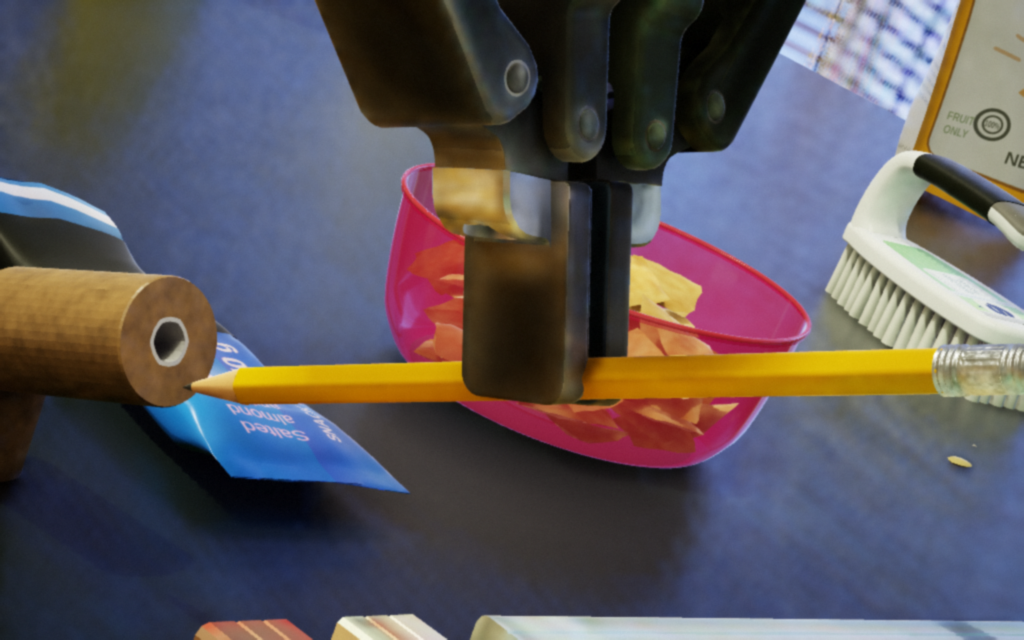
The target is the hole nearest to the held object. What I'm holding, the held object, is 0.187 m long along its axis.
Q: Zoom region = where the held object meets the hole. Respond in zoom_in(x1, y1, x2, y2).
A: zoom_in(70, 240, 340, 510)
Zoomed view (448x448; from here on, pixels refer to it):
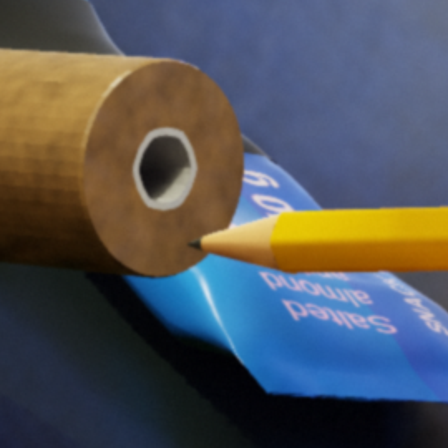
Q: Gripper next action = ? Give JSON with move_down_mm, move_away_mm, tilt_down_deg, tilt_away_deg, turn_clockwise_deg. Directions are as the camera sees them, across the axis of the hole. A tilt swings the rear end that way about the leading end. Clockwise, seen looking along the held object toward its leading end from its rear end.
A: {"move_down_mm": -8.4, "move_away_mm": 3.5, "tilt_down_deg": 5, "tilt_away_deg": 0, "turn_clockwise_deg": 0}
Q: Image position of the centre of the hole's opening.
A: (165, 168)
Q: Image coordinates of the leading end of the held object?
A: (188, 244)
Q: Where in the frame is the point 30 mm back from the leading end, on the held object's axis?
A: (377, 240)
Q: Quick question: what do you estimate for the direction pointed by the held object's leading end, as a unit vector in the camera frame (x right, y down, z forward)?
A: [-0.76, 0.03, 0.64]
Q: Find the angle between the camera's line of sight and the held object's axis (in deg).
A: 43°
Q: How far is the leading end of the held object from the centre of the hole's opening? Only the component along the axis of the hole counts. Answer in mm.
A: 9 mm
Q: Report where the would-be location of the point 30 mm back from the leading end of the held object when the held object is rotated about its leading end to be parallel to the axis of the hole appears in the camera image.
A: (376, 262)
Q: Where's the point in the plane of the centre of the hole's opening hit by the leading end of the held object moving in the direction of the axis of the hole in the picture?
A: (135, 239)
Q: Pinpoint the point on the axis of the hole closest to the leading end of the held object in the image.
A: (218, 173)
